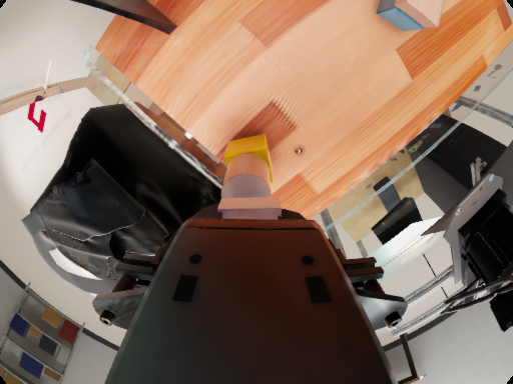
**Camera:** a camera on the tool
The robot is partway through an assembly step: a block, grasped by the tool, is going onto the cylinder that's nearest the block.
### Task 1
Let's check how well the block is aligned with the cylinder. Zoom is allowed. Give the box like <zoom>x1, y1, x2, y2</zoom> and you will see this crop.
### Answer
<zoom>210, 160, 320, 270</zoom>
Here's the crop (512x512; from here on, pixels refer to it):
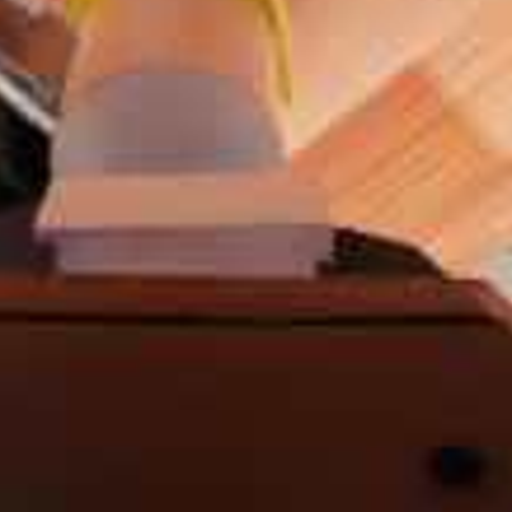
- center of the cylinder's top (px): x=166, y=169
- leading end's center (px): x=188, y=290
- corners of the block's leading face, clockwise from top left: x=50, y=173, x=320, y=169, x=314, y=393, x=70, y=396
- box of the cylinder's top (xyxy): [48, 64, 285, 262]
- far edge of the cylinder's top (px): x=161, y=262
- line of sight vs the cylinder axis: 33.3 deg
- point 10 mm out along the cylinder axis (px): x=162, y=217
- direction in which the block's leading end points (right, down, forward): [-0.01, -0.33, 0.94]
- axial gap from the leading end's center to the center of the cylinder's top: 13.6 mm
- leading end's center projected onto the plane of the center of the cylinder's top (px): x=191, y=221
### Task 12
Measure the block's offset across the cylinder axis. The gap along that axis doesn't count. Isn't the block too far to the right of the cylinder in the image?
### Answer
Yes
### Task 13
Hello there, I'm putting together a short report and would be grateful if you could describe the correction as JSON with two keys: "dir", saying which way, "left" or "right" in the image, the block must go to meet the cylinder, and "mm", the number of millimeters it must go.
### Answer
{"dir": "left", "mm": 3.5}
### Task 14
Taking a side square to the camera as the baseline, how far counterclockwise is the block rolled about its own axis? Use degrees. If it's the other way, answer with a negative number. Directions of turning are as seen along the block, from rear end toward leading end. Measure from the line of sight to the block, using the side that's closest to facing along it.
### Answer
3.6
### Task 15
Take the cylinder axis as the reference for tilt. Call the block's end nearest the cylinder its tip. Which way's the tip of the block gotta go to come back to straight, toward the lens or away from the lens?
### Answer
Toward
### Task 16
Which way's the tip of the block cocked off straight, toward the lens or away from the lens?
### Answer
Away
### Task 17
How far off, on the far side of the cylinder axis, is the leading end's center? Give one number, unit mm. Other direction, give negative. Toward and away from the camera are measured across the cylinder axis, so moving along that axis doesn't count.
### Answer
7.6
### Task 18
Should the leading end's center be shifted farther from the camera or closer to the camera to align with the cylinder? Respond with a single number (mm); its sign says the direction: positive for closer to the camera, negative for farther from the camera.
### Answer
7.6
